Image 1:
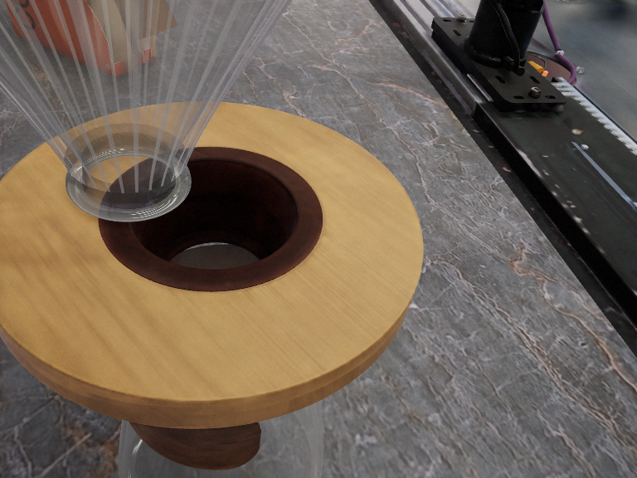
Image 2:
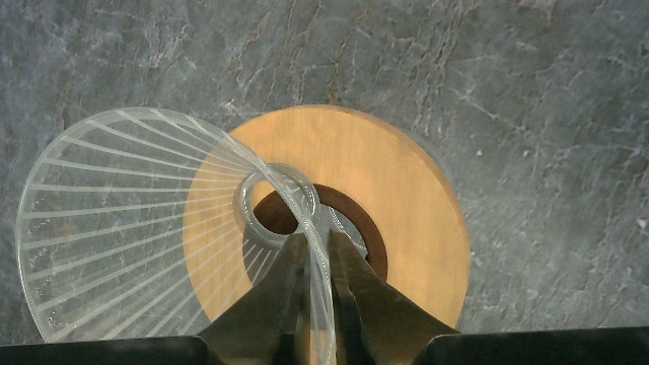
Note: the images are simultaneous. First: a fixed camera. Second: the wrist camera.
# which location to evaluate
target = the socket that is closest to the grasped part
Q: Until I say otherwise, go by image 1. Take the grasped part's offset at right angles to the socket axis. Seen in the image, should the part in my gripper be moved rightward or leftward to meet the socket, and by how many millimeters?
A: Rightward, 22.5 mm

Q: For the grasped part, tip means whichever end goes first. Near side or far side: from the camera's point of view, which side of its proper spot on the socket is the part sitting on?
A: Far side

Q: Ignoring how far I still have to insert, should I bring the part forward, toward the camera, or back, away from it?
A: I should bring it forward.

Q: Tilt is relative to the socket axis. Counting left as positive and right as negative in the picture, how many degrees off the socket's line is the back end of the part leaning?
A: -2.0°

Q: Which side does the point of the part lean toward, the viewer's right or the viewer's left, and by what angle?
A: The viewer's left, 2.0°
